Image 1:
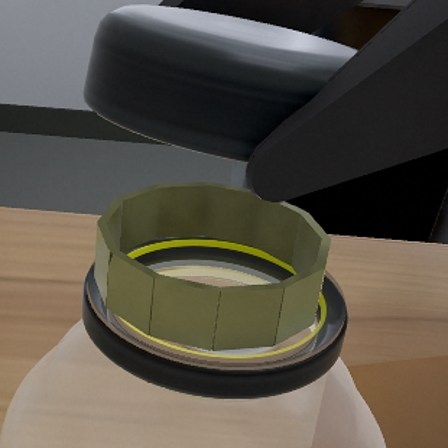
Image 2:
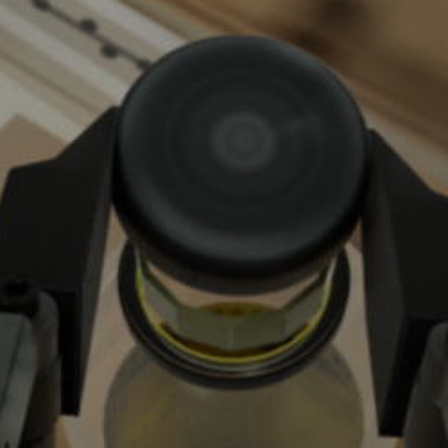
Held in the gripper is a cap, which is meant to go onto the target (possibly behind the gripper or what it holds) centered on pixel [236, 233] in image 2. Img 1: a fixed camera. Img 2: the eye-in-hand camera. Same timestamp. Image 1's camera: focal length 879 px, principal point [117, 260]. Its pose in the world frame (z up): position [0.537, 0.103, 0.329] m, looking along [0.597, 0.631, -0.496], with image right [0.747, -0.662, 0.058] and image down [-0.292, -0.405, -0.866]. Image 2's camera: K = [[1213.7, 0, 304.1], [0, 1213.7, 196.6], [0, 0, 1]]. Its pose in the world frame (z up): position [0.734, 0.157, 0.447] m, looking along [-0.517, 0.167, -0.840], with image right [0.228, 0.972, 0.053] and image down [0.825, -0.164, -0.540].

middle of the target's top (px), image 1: [213, 230]
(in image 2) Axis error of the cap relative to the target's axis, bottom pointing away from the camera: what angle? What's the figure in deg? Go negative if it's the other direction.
10
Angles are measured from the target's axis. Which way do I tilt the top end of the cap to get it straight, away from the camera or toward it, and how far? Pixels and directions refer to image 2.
Away from the camera, 10 degrees
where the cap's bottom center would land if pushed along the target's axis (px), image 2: [237, 231]
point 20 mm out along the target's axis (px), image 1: [229, 104]
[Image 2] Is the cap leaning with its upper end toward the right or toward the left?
Its upper end is leaning toward the right.
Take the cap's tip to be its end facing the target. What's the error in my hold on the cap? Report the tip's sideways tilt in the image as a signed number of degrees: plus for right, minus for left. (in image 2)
-3°
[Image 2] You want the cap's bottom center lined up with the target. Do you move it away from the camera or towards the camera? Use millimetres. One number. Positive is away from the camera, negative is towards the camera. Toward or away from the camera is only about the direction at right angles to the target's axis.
0
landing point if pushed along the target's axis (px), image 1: [211, 230]
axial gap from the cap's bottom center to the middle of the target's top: 17 mm
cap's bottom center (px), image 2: [238, 176]
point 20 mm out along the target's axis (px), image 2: [237, 167]
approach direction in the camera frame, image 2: [-0.05, 0.54, 0.84]
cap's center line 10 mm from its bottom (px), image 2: [242, 150]
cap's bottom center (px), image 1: [224, 124]
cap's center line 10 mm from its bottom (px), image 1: [240, 54]
